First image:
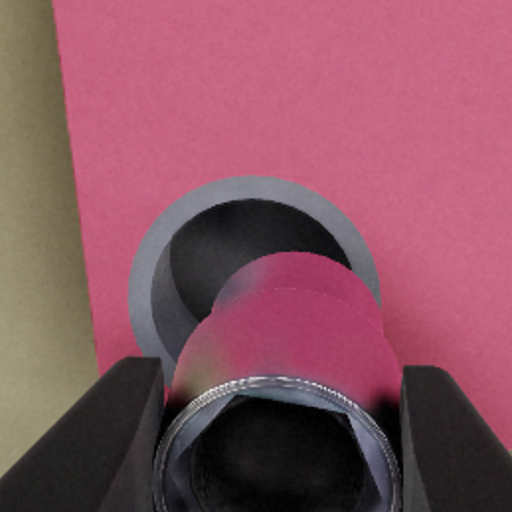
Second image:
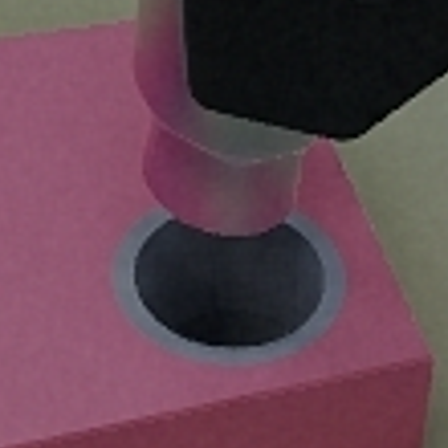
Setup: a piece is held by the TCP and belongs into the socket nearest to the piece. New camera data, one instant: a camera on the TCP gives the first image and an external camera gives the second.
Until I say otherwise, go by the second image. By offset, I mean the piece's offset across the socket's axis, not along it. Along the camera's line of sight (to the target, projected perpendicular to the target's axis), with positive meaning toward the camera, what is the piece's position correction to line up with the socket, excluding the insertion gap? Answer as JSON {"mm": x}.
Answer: {"mm": 4.0}
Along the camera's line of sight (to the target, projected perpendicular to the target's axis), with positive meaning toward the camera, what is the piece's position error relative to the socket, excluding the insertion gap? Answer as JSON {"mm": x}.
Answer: {"mm": -4.0}
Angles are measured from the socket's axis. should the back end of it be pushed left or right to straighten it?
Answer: left
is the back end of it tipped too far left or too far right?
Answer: right
